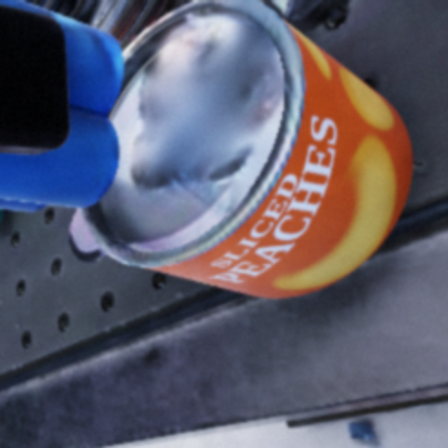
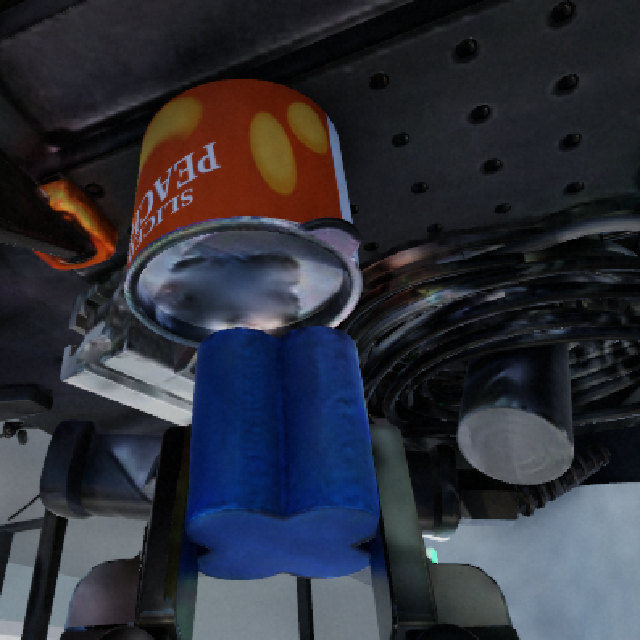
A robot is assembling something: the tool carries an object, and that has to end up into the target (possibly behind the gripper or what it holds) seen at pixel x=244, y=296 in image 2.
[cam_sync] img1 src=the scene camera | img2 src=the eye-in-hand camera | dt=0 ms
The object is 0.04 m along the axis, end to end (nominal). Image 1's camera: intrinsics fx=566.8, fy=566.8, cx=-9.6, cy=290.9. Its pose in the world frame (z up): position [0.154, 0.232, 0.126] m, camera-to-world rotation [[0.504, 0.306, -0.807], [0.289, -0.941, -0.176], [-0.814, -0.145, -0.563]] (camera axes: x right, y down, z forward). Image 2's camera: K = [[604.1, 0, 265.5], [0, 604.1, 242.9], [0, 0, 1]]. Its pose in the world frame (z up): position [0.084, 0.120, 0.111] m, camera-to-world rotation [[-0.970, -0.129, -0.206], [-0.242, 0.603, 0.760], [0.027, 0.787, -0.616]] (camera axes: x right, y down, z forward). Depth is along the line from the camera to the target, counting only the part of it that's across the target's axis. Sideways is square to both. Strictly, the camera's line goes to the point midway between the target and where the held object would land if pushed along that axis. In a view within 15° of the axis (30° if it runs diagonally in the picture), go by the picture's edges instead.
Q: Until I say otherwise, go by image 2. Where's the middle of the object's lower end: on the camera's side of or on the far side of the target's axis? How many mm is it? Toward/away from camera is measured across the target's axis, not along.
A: 5.3 mm to the camera's side
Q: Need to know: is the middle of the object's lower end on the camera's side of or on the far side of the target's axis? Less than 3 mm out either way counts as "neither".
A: camera's side
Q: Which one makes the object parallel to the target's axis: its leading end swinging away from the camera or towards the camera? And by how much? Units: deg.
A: 8 degrees towards
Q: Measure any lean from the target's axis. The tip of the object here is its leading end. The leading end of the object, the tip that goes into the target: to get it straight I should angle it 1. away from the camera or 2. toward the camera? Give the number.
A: 2
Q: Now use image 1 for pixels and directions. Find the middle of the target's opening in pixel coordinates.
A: (165, 134)
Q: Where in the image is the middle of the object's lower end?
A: (61, 128)
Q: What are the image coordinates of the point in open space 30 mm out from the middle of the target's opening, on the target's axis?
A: (74, 91)
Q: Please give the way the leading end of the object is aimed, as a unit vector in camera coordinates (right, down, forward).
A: [0.82, 0.00, 0.57]
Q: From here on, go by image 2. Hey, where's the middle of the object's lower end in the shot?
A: (276, 373)
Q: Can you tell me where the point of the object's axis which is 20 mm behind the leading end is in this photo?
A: (279, 451)
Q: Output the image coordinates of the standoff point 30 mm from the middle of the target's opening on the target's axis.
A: (245, 400)
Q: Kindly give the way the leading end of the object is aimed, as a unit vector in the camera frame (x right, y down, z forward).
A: [-0.02, -0.69, 0.72]
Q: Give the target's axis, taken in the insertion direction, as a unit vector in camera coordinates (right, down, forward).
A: [-0.03, -0.79, 0.62]
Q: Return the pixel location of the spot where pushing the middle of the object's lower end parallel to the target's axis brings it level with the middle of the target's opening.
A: (273, 284)
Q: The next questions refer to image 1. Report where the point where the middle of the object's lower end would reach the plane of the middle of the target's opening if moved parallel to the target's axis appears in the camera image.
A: (137, 159)
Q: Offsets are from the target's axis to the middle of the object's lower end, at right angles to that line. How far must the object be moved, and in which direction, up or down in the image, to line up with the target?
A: 8.1 mm up
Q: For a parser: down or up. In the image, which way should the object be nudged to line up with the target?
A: up
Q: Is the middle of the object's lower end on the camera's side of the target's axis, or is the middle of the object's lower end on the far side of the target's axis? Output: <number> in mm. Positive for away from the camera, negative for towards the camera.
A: 4.8
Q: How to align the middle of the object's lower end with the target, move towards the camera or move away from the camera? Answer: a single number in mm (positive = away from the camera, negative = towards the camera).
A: -4.8
